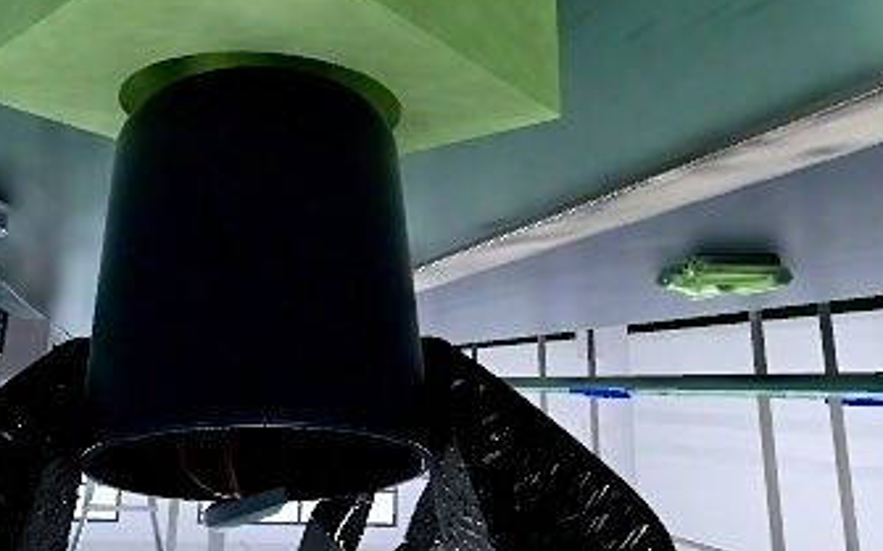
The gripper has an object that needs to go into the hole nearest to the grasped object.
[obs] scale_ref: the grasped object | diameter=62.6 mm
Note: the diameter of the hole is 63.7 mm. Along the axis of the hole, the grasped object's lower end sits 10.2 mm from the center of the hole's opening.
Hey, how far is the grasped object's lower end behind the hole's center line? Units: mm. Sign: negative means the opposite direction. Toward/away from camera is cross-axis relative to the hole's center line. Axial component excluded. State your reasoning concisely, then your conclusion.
Leading end at (257, 157), hole at (260, 113)
Gap along the axis ≈ 10.2 mm
Pushed straight in, it lands at (259, 114)
Its miss has a component of 1.0 px away from the viewer
Scale that way ≈ 1.58 px/mm
Offset = 1.0 / 1.58 = 0.6 mm
Answer: 0.6
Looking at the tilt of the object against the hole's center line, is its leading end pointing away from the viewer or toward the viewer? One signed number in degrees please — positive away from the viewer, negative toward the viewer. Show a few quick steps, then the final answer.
If it were straight, the object would be seen about 72° from end-on
It's seen about 54° from end-on
Its tail end leans 72 - 54 = 18° toward the viewer, so its leading end points away from the viewer
Answer: 18
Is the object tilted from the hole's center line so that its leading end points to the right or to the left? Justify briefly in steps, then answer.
Leading end at (257, 157)
50 mm back along its center line: (256, 370)
If it were straight, that would be at (243, 383)
The difference has a component of 11.6 px to the right
At about 4.98 px/mm, that's 11.6 / 4.98 = 2.3 mm
Its tail end leans asin(2.3 / 50) = 3° that way, so its leading end points to the left
Answer: left
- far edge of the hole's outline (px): (258, 156)
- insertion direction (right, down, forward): [0.05, -0.97, 0.23]
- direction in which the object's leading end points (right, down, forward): [-0.02, -0.86, 0.52]
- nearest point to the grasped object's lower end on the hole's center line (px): (258, 156)
